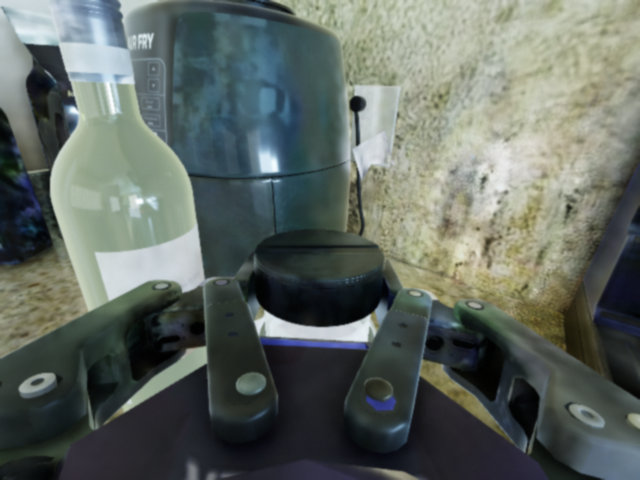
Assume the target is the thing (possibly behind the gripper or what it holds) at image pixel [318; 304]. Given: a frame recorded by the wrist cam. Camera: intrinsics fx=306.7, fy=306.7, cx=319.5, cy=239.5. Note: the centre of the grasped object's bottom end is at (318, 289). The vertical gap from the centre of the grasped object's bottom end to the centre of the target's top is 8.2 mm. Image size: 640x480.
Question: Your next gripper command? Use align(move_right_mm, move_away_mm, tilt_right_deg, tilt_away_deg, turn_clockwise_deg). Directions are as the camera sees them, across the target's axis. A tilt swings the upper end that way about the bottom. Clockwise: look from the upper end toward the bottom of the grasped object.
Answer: align(0.5, -0.1, 0, -5, 0)
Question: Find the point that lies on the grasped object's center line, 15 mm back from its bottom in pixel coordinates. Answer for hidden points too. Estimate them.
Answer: (319, 258)
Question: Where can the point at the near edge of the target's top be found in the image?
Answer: (316, 344)
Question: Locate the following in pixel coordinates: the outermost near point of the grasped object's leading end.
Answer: (316, 327)
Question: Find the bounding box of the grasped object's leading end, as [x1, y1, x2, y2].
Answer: [255, 263, 380, 327]
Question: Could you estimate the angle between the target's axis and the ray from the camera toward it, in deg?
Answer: 53°
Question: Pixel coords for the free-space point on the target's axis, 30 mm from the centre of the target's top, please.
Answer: (321, 245)
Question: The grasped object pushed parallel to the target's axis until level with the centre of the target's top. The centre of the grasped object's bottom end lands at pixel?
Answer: (317, 304)
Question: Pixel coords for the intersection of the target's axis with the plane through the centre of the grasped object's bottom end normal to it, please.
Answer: (319, 289)
